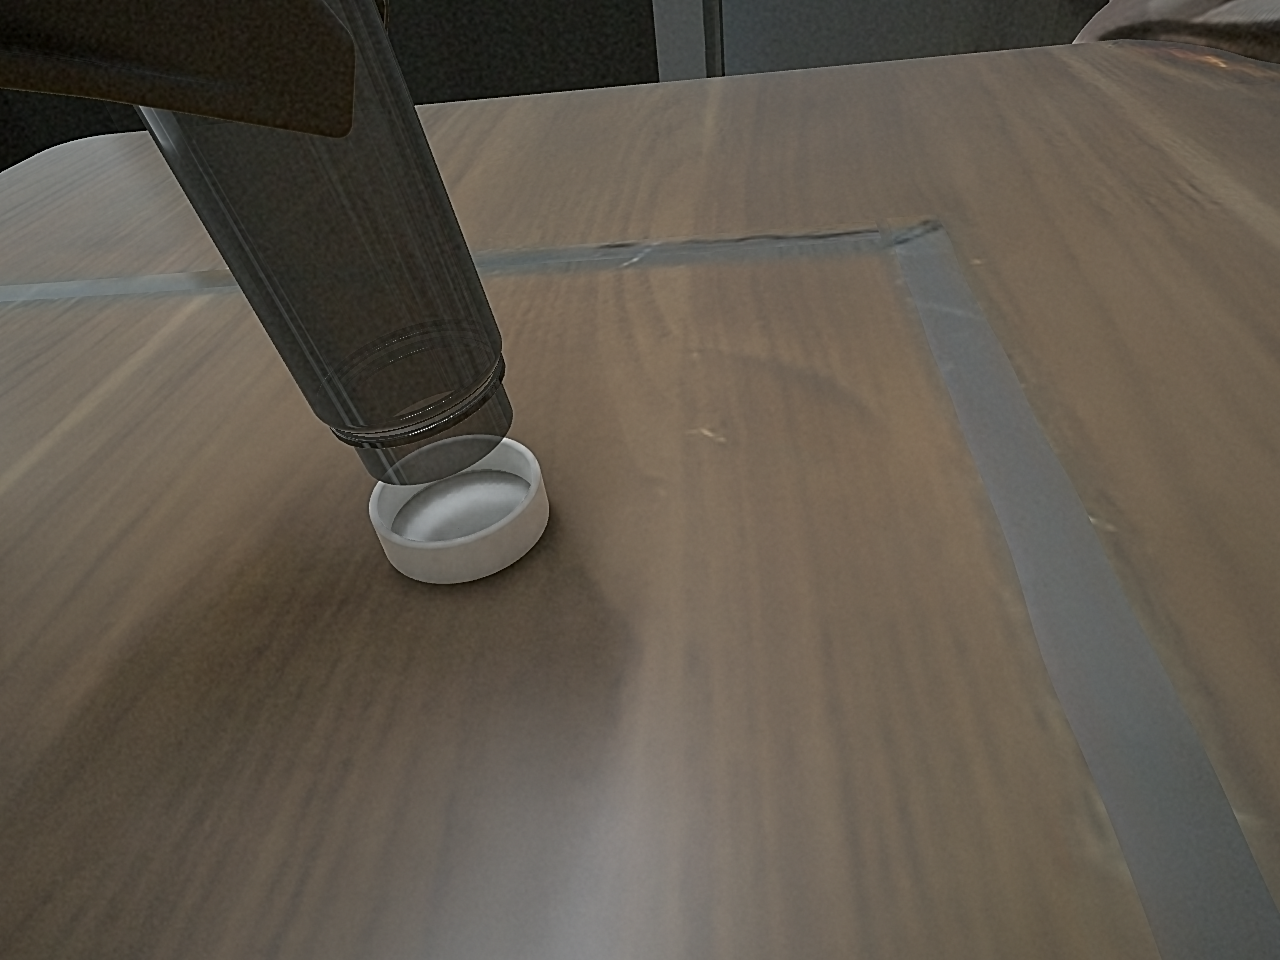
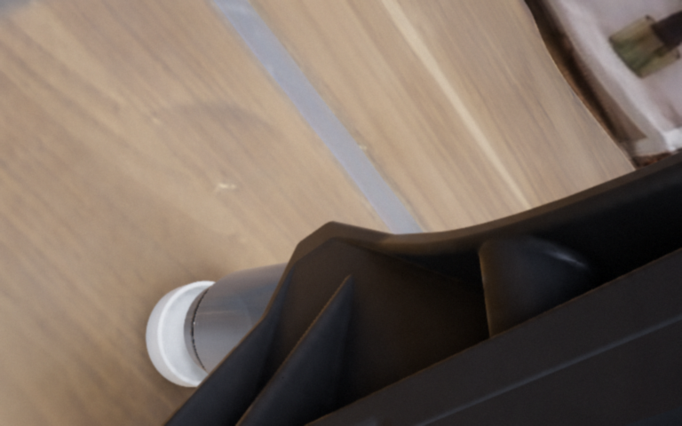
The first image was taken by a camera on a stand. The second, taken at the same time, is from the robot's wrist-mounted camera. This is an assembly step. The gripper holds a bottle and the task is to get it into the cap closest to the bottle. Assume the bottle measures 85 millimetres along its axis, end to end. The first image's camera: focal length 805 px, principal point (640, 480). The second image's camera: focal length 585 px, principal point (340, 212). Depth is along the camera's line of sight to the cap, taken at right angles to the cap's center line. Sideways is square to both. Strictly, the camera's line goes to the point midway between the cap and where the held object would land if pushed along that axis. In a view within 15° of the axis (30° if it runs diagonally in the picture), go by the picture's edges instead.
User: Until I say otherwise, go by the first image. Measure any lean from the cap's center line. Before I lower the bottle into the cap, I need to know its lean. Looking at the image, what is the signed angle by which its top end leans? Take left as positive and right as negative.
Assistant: 6°

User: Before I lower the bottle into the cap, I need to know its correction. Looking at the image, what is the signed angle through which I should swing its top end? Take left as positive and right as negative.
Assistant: -6°

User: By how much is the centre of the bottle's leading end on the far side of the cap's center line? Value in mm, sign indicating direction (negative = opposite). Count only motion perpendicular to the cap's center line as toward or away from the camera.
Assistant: -0.2

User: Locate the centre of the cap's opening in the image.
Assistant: (454, 485)

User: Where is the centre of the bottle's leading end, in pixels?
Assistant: (438, 433)

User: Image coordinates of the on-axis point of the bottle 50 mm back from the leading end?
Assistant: (319, 183)

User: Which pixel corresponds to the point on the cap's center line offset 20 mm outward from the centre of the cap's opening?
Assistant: (427, 405)

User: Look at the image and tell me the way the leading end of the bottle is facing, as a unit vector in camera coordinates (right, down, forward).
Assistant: [0.22, 0.75, 0.63]

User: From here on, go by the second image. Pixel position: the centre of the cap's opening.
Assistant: (208, 332)

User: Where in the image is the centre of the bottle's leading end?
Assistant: (228, 328)

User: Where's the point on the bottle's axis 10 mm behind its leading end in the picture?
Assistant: (242, 328)

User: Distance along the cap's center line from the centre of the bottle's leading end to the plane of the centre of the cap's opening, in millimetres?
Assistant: 13.2 mm

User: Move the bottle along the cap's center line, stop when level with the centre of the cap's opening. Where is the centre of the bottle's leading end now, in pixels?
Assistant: (209, 331)

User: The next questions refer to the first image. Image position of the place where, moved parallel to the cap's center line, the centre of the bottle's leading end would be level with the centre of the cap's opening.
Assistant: (456, 485)

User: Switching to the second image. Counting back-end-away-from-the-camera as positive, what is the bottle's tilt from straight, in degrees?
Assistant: -4 degrees

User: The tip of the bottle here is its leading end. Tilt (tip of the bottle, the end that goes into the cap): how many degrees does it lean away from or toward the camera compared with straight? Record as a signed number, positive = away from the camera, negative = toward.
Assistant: 4°
